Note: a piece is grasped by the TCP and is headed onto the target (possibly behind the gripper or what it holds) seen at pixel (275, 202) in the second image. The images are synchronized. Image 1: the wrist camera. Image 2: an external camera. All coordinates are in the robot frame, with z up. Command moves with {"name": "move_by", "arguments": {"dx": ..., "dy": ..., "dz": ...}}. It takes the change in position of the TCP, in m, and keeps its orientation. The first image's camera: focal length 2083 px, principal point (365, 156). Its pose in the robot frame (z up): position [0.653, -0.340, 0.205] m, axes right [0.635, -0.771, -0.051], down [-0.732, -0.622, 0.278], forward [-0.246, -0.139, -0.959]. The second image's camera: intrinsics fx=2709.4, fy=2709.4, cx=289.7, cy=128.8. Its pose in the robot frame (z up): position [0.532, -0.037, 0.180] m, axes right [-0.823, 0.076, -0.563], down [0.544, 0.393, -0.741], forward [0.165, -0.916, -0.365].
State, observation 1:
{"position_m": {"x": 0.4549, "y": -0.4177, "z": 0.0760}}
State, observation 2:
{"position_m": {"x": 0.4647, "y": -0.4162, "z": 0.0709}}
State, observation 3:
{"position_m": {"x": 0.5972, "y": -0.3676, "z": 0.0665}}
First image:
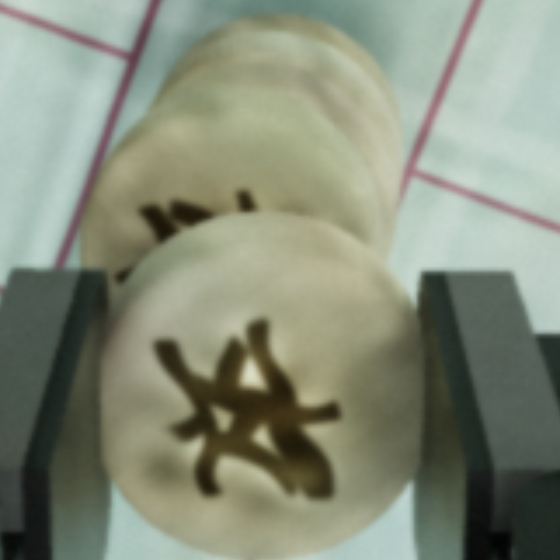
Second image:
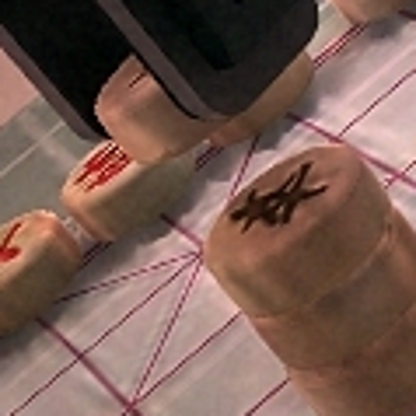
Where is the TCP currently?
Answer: {"x": 0.5972, "y": -0.3676, "z": 0.0665}
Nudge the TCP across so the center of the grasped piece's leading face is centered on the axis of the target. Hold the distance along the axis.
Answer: {"name": "move_by", "arguments": {"dx": -0.0001, "dy": 0.0056, "dz": 0.0000}}
